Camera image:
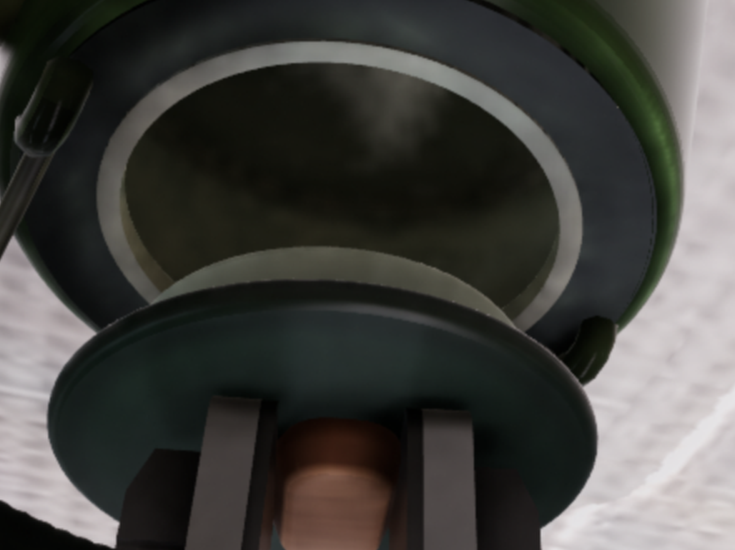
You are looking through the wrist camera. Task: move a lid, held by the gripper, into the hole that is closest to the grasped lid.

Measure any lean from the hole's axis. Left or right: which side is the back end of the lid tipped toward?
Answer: Right
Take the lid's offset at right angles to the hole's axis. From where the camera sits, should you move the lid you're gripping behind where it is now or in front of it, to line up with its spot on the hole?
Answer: In front
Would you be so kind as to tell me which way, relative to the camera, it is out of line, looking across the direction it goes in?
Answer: Away from the camera
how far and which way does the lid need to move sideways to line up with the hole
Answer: 1 mm left
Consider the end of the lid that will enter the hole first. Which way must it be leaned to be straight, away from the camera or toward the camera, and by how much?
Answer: Away from the camera, 3°
